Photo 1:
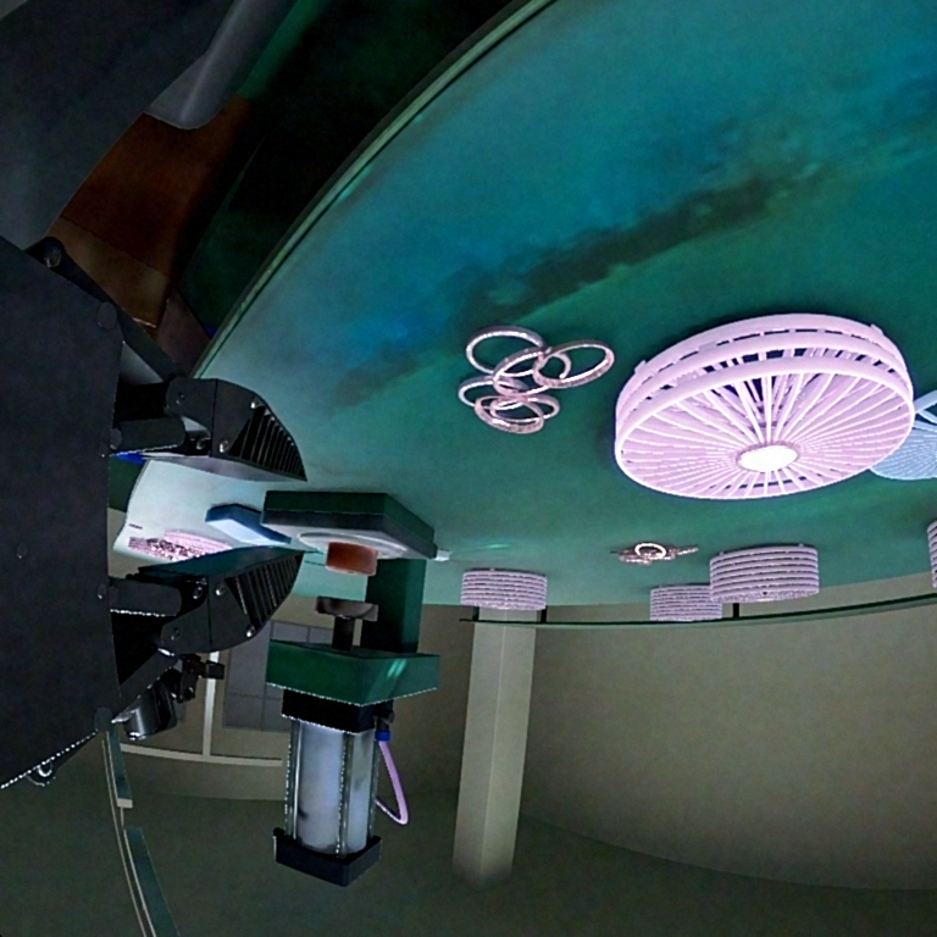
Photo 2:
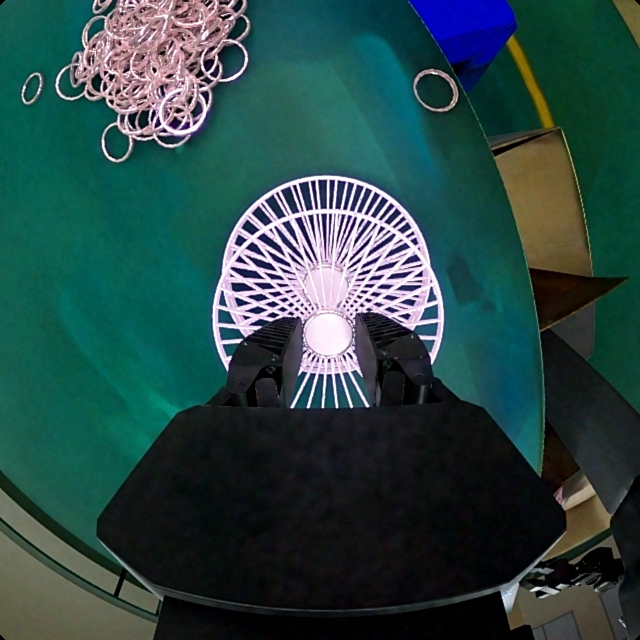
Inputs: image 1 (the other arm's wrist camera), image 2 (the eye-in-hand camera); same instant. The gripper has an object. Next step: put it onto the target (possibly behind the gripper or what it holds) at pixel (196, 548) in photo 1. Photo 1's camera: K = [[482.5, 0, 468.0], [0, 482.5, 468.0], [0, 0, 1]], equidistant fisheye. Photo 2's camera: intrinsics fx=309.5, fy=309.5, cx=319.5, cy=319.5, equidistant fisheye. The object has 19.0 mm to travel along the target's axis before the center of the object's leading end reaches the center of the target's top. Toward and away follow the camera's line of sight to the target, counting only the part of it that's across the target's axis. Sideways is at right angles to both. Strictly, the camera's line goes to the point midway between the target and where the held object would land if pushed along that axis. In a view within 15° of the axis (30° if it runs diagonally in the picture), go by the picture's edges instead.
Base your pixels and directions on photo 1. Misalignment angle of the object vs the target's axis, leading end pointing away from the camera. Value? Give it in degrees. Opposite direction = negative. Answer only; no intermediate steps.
-4
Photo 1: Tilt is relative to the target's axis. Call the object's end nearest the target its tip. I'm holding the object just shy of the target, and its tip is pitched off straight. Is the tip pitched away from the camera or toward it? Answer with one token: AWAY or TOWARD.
TOWARD
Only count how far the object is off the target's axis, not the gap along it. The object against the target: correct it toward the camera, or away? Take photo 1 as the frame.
away
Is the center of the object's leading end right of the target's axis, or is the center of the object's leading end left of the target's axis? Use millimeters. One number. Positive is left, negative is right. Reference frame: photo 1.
-10.7
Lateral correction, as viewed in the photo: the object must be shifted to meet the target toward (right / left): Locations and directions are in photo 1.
Left
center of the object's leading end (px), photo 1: [200, 559]
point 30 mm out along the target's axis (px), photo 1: [193, 563]
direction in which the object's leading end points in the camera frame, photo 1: [0.17, -0.94, 0.30]
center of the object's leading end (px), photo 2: [328, 327]
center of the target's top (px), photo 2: [326, 287]
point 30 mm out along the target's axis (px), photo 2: [327, 306]
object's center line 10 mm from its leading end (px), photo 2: [328, 334]
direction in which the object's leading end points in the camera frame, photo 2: [0.02, -0.35, 0.94]
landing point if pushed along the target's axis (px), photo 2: [328, 314]
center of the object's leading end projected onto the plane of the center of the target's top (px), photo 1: [201, 549]
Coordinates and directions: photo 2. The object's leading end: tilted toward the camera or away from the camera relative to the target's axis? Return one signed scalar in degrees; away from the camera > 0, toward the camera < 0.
5
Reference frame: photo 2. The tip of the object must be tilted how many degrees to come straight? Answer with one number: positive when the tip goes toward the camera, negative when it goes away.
+5°
